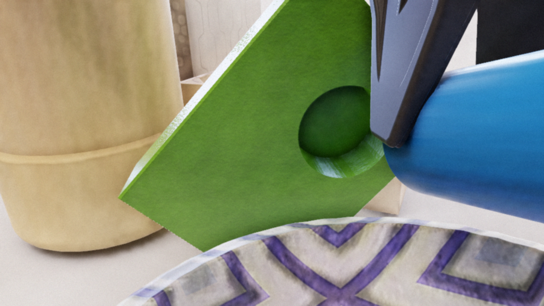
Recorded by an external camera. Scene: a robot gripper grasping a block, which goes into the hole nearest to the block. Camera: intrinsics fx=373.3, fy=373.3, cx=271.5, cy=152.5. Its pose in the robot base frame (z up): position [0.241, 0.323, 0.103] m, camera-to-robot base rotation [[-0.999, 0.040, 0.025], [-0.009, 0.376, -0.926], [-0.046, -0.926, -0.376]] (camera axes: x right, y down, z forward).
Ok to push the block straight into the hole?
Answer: No. Swing the block's tail end 8.1° left and 17.8° down in the image, pivoting on its leading end. Shift the block 13.1 mm left and 8.6 mm down in the image. Then guide it straight in.
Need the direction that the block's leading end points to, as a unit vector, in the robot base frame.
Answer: [0.27, -0.91, -0.30]
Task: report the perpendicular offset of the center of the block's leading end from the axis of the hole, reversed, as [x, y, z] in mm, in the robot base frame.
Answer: [13.4, 1.7, -8.0]
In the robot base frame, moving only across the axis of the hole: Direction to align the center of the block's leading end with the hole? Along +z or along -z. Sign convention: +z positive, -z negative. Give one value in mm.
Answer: -8.0
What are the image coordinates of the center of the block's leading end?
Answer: (434, 135)
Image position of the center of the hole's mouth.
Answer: (345, 133)
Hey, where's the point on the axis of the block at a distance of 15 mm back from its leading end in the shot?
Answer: (482, 136)
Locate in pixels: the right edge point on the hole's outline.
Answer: (392, 132)
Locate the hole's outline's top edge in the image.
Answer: (349, 85)
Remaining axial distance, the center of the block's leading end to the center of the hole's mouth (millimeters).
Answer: 28.2 mm
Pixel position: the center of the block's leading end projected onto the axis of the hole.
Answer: (379, 169)
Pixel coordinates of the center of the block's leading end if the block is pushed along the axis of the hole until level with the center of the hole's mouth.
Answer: (388, 106)
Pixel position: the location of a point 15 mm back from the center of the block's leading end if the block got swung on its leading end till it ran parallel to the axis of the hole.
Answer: (471, 158)
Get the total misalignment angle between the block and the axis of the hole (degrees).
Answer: 19.7
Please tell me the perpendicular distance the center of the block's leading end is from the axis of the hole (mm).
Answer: 15.7
